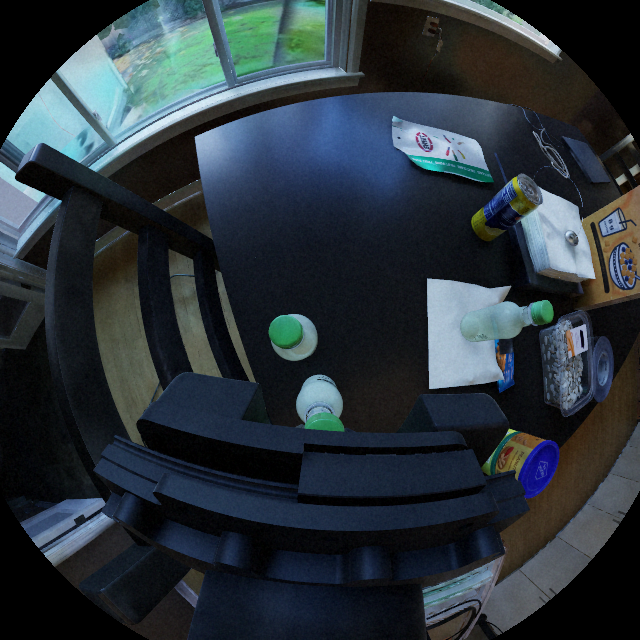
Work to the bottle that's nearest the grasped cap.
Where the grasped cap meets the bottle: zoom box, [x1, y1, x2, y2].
[260, 360, 360, 460]
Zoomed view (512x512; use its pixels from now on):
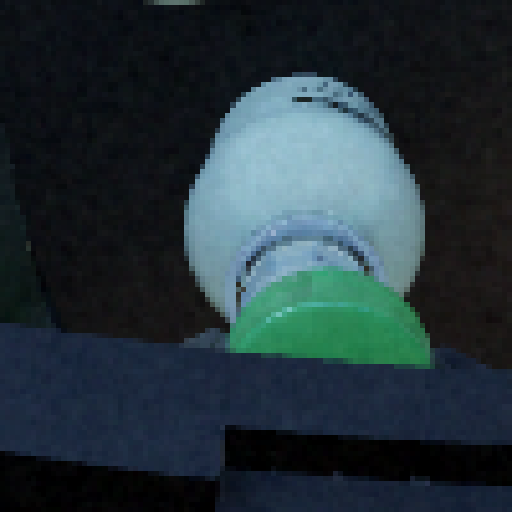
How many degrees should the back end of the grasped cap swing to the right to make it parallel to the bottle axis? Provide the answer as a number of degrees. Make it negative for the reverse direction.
1
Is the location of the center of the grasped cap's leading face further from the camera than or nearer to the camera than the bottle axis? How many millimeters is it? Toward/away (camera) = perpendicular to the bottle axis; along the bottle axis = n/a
3.2 mm nearer
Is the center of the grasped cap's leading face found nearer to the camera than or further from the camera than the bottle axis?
nearer
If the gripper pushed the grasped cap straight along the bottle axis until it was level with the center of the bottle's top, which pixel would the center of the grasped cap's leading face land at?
[322, 305]
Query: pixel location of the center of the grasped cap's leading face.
[327, 366]
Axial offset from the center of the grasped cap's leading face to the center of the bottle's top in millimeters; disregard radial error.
Can't tell exactly at this size: roughly 24 to 44 mm. A closer look would help.
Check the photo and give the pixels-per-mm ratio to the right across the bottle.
6.8
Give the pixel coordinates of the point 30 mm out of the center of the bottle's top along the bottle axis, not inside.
[310, 392]
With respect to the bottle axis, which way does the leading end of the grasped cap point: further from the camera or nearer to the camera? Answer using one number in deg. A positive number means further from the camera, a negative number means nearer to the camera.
3
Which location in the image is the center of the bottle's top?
[308, 326]
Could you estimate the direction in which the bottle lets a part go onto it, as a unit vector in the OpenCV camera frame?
[-0.01, 0.13, 0.99]
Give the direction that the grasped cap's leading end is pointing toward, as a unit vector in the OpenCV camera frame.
[0.01, 0.18, 0.98]
